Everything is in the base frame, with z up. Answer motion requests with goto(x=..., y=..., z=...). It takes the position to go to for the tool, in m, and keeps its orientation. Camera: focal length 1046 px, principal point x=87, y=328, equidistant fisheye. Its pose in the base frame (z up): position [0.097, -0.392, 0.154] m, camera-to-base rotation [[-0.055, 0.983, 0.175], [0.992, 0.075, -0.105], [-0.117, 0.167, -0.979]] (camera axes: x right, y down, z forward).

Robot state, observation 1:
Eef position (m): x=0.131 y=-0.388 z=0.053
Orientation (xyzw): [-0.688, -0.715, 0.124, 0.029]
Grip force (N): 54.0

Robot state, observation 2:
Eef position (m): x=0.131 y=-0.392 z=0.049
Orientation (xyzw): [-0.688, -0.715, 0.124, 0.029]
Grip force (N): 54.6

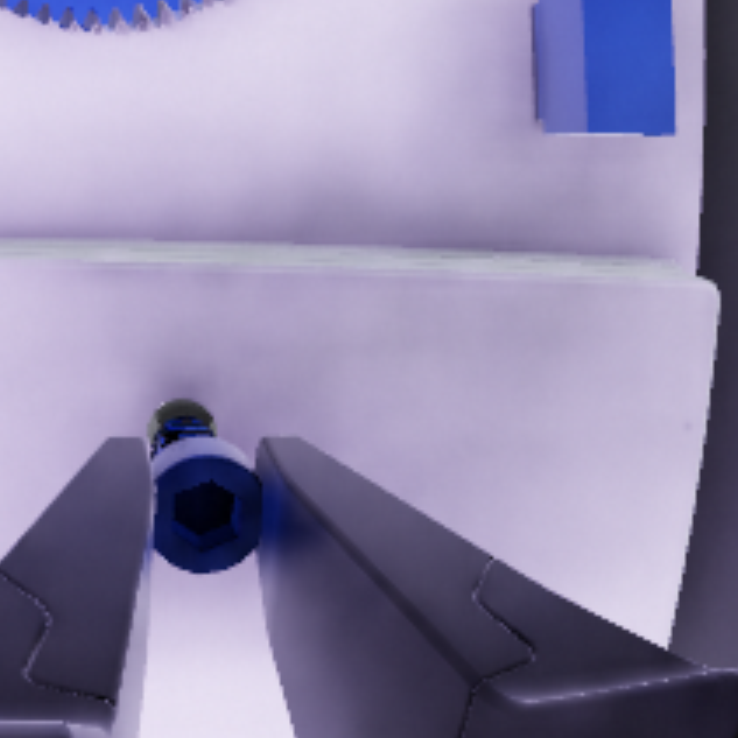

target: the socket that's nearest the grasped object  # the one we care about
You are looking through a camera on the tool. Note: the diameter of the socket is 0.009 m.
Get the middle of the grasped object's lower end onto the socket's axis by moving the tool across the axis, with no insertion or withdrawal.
goto(x=0.131, y=-0.392, z=0.049)

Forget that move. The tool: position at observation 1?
x=0.131 y=-0.388 z=0.053

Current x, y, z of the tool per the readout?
x=0.131 y=-0.392 z=0.049
